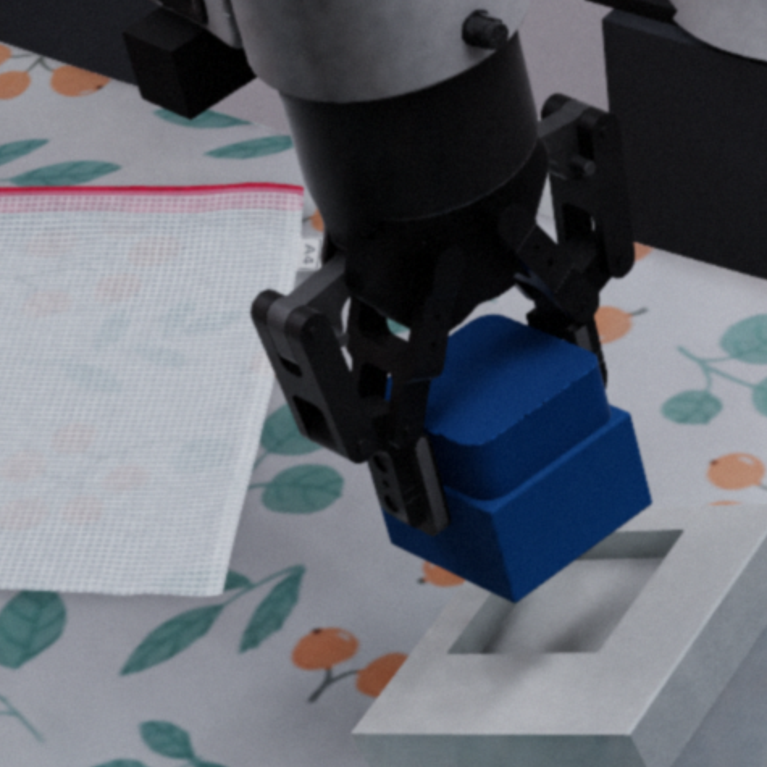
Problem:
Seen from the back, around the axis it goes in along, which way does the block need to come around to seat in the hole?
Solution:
Counterclockwise
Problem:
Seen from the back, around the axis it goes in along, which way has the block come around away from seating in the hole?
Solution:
Clockwise
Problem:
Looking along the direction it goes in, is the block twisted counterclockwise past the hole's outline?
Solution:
No.
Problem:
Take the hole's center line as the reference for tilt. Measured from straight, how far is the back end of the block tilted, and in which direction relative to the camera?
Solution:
6°, toward the camera
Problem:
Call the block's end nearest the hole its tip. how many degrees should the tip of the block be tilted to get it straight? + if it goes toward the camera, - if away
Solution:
+6°
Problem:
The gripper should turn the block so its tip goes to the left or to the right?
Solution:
So the tip goes to the right.
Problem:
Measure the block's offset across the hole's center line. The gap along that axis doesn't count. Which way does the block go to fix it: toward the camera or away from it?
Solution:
Away from the camera, 15.7 mm.
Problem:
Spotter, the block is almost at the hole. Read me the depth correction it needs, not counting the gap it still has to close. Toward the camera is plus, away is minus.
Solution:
-15.7 mm
